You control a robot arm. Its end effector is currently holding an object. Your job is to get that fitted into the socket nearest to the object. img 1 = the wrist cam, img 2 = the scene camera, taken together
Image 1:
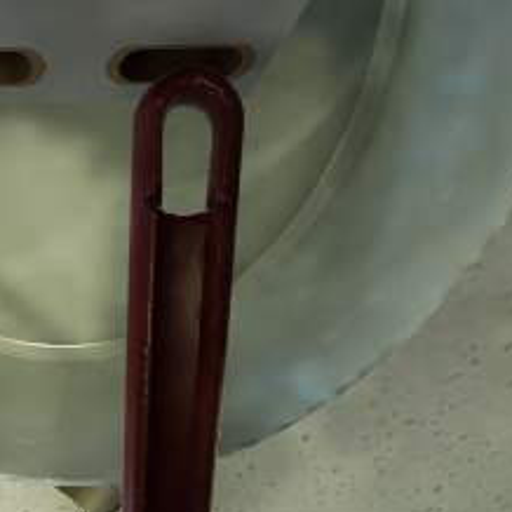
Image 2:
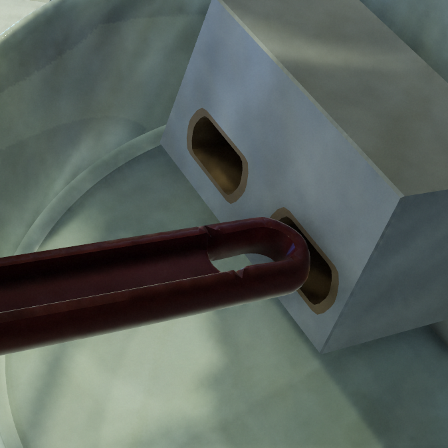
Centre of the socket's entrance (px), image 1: (179, 65)
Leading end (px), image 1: (191, 68)
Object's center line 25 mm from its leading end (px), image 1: (182, 219)
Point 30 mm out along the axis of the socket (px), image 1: (173, 239)
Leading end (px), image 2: (301, 250)
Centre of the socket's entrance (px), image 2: (300, 260)
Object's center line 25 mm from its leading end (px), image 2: (209, 266)
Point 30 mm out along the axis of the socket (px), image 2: (192, 281)
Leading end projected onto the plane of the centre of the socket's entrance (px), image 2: (310, 248)
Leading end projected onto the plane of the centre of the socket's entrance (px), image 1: (191, 51)

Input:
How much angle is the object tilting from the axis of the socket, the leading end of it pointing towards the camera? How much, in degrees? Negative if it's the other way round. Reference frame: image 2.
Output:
1

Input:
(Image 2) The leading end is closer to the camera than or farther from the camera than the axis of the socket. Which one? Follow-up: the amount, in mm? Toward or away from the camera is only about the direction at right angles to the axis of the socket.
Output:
4 mm closer

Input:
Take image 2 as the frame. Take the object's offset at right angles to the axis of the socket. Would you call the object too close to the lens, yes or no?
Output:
Yes

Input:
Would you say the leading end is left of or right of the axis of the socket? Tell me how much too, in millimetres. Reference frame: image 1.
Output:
2 mm right
